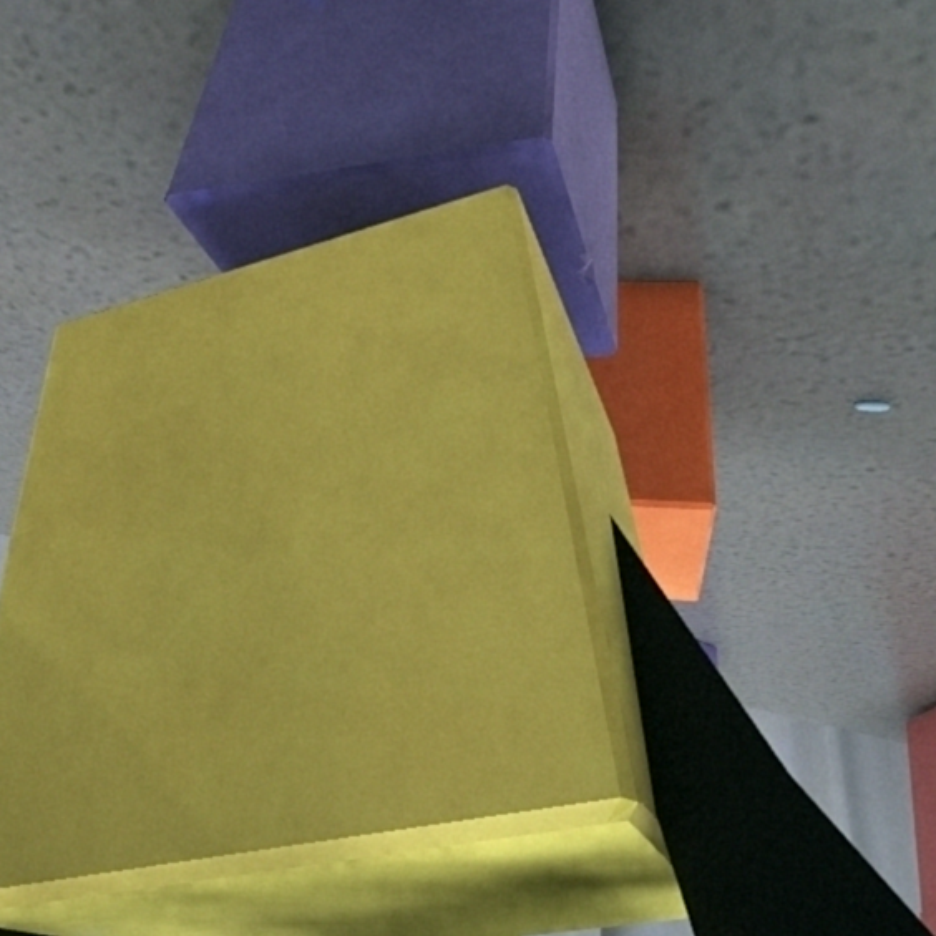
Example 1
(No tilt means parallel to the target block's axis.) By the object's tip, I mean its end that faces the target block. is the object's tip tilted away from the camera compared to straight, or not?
yes
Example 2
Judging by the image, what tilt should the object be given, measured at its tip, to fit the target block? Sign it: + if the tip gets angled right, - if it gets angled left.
10°
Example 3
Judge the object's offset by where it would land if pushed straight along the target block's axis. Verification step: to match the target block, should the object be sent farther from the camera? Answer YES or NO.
YES
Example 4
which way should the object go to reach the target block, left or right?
right
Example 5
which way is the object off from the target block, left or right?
left
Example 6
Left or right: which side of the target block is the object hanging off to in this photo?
left
